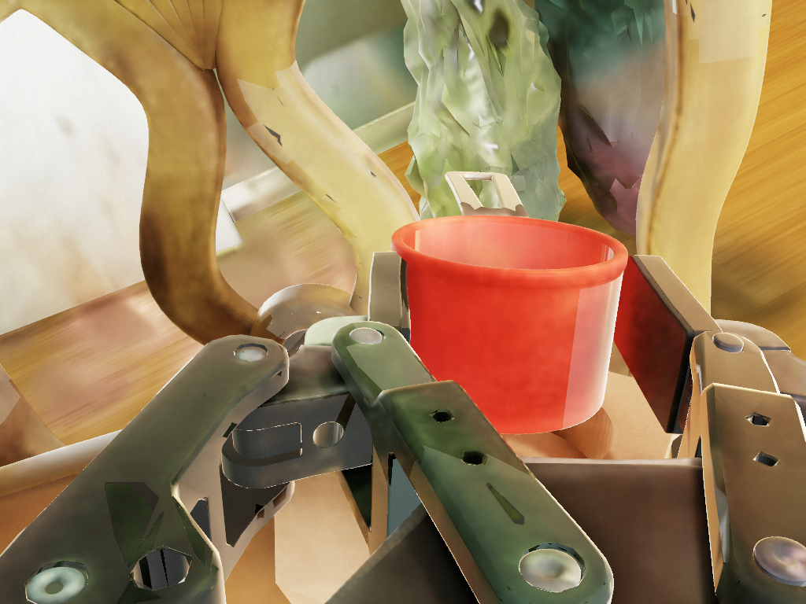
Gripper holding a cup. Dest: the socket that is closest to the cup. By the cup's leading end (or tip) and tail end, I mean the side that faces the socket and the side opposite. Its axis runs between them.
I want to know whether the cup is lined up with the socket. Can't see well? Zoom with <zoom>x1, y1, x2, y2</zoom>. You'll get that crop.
<zoom>300, 180, 700, 580</zoom>
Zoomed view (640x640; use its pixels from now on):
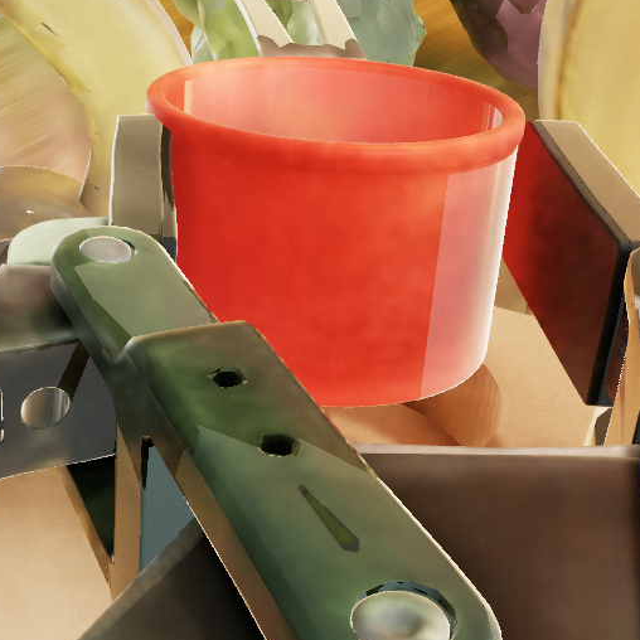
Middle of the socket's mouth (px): (325, 376)
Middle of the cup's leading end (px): (314, 330)
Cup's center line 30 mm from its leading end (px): (329, 133)
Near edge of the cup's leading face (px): (303, 408)
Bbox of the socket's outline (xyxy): [154, 294, 501, 481]
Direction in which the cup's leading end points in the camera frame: [-0.03, 0.95, 0.32]
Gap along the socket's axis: 6.2 mm
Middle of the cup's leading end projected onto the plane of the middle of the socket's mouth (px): (310, 366)
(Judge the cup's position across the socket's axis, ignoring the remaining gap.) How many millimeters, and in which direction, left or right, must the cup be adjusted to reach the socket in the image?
2.4 mm, right
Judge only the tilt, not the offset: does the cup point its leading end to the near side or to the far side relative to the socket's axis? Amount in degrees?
Near side, 5 deg
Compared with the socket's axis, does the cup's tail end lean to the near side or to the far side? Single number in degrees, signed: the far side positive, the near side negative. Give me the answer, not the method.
+5
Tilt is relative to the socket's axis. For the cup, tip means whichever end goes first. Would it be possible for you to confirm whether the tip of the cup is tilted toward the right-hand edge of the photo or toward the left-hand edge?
It is tilted toward the right-hand edge.
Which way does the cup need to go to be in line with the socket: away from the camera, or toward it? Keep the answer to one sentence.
It needs to go toward the camera.
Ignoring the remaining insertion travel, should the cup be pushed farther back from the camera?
No.
